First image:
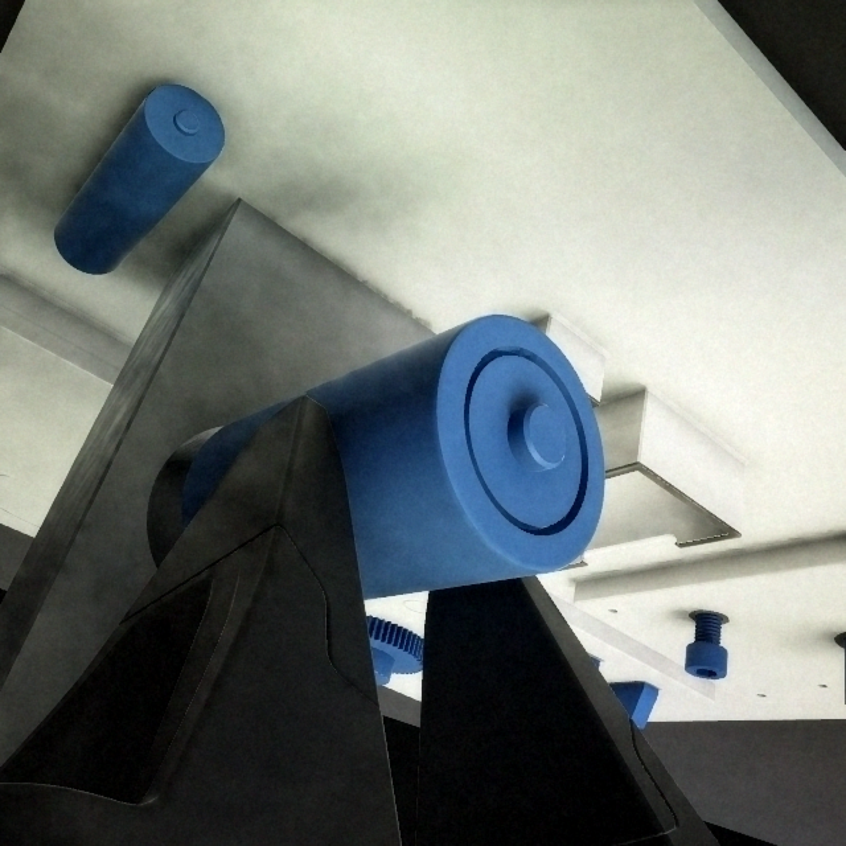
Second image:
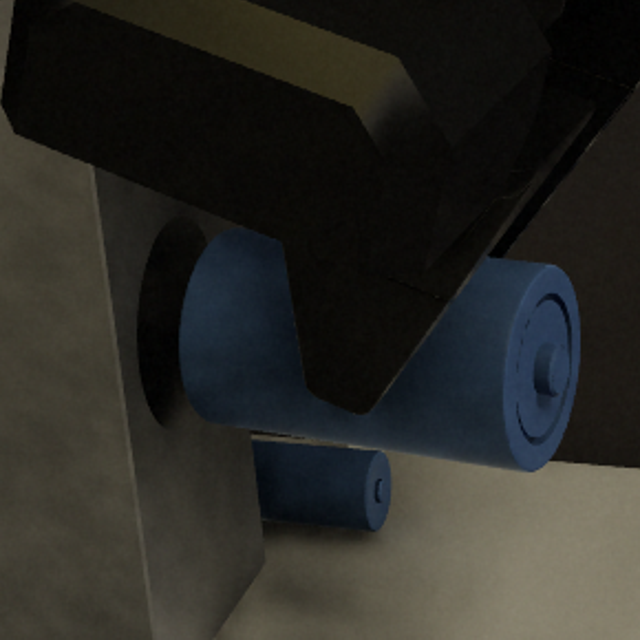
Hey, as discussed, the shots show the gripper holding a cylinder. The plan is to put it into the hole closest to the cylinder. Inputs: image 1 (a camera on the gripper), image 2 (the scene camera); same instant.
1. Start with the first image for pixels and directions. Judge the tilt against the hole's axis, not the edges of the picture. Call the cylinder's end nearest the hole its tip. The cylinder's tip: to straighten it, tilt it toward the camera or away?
Away, by 6°.

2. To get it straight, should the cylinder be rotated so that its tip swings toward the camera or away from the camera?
Away from the camera

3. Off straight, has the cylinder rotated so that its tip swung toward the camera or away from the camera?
Toward the camera

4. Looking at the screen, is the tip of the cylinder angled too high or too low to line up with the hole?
Too high
